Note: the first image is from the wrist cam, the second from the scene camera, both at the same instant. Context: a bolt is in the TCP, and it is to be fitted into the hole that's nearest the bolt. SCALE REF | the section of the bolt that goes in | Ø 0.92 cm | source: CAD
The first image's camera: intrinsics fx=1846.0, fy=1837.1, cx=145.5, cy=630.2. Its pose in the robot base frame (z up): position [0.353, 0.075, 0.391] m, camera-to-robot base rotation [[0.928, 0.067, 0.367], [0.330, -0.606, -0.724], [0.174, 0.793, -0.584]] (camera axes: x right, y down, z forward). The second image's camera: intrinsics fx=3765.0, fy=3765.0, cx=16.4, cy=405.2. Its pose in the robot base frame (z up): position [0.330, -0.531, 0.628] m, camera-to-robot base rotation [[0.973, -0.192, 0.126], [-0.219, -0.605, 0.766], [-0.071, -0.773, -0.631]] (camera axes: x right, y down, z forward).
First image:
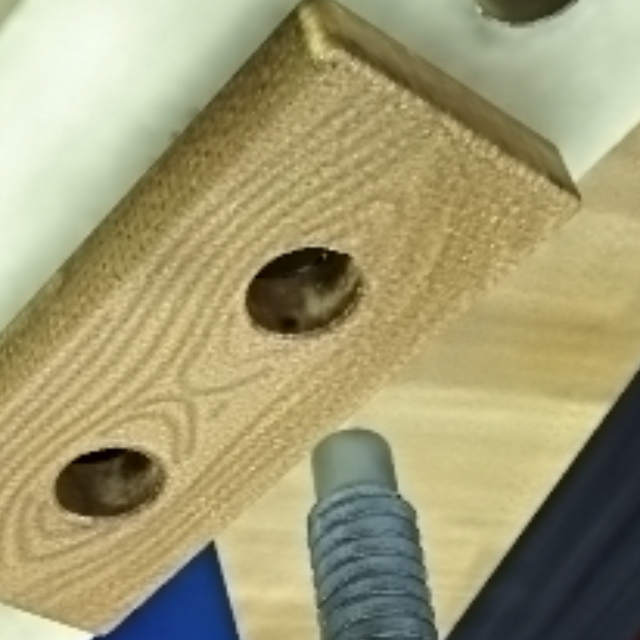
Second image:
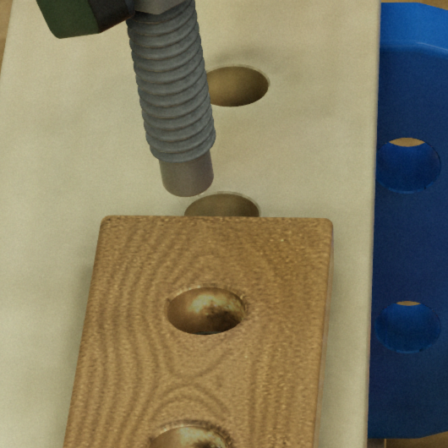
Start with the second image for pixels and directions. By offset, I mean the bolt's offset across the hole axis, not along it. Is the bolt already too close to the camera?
No
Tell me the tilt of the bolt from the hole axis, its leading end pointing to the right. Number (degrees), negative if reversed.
+4.9
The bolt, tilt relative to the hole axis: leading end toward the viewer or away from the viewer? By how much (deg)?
4.9° away
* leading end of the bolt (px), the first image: (350, 452)
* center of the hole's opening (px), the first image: (303, 294)
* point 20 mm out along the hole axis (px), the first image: (345, 422)
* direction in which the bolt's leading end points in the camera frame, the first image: [-0.06, -0.82, 0.57]
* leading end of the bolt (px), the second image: (188, 181)
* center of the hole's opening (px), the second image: (206, 308)
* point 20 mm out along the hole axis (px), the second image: (201, 212)
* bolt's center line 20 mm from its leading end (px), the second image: (172, 87)
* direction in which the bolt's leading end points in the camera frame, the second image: [0.16, 0.71, 0.69]
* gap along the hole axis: 25.7 mm
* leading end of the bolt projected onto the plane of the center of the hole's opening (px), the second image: (195, 306)
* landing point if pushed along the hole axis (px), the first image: (295, 284)
